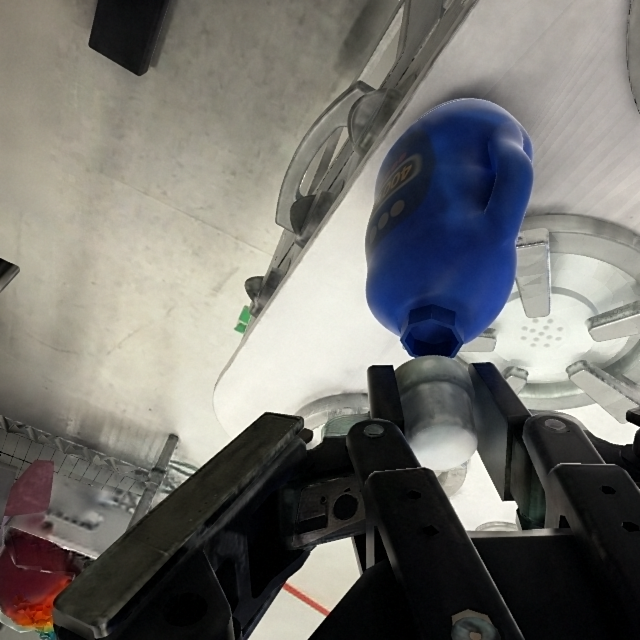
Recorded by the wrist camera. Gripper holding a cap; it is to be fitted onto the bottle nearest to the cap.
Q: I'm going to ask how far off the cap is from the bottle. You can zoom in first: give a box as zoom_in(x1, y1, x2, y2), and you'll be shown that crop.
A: zoom_in(290, 280, 510, 500)
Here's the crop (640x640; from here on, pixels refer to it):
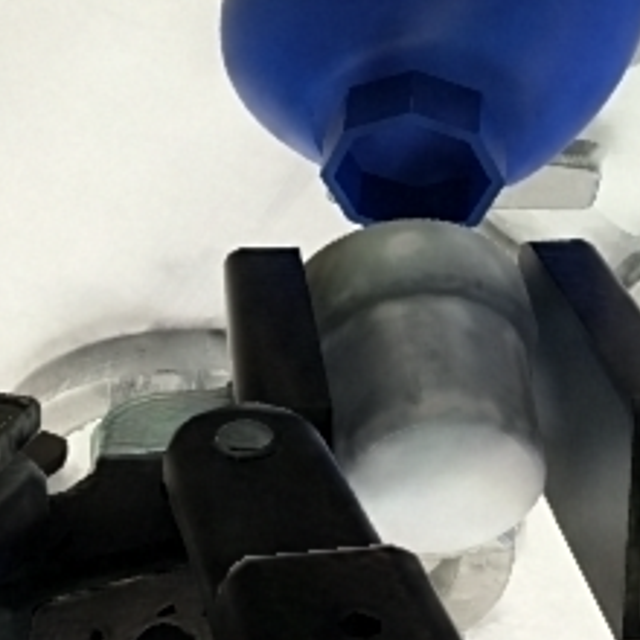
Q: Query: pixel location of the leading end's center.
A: [401, 308]
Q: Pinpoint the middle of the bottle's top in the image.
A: [411, 180]
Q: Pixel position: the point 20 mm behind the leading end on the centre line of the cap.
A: [435, 458]
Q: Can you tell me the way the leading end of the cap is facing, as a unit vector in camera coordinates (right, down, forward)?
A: [-0.01, -0.59, 0.81]
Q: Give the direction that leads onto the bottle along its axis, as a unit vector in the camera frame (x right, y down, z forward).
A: [0.19, -0.69, 0.69]
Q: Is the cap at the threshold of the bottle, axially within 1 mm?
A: no
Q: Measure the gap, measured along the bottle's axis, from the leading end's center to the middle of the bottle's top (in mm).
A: 17.8 mm
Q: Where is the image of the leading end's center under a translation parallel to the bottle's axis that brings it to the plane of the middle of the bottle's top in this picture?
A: [411, 181]
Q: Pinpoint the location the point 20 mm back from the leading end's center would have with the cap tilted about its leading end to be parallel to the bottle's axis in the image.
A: [387, 475]
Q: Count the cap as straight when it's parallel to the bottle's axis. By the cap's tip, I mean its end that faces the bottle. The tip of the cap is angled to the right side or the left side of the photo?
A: It is angled to the left side.
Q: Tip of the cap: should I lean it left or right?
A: Right.
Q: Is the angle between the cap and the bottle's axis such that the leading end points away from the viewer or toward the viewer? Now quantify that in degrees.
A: away, 8°
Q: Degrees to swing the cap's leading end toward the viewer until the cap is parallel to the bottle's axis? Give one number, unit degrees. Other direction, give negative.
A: +8
